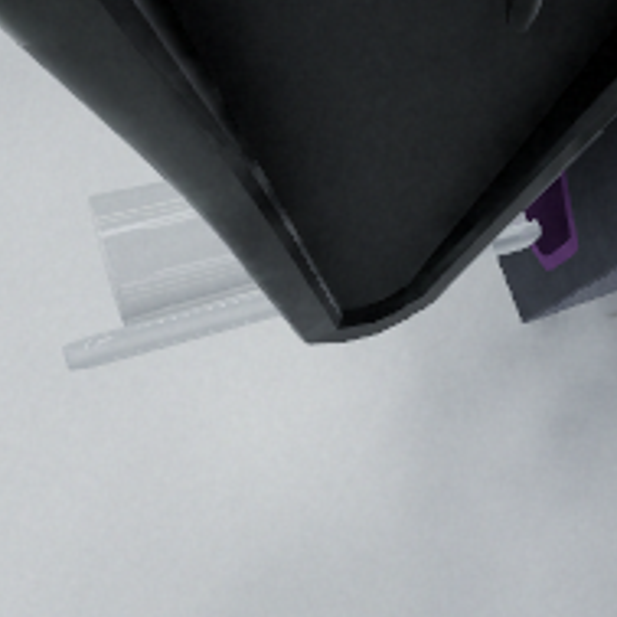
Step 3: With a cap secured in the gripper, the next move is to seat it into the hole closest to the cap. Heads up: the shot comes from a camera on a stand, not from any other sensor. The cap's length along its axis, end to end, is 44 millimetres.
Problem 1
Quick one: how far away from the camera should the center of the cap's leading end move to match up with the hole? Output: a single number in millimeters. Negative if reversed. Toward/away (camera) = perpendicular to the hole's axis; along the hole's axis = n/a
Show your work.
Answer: Leading end at (509, 179), hole at (527, 175)
Gap along the axis ≈ 2.0 mm
Pushed straight in, it lands at (524, 176)
Its miss has a component of 3.6 px away from the camera
Scale that way ≈ 4.54 px/mm
Offset = 3.6 / 4.54 = 0.8 mm
So: -0.8
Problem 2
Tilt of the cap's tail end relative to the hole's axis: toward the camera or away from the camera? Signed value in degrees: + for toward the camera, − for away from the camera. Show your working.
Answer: If it were straight, the cap would be seen about 60° from end-on
It's seen about 63° from end-on
Its tail end leans 63 - 60 = 3° away from the camera, so its leading end points toward the camera
So: -3
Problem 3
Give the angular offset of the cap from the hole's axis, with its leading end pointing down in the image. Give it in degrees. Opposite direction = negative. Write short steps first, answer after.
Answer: Leading end at (509, 179)
30 mm back along its center line: (228, 250)
If it were straight, that would be at (228, 243)
The difference has a component of 6.9 px down in the image
At about 10.93 px/mm, that's 6.9 / 10.93 = 0.6 mm
Its tail end leans asin(0.6 / 30) = 1° that way, so its leading end points up in the image
So: -1
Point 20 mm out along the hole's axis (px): (357, 213)
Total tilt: 3°
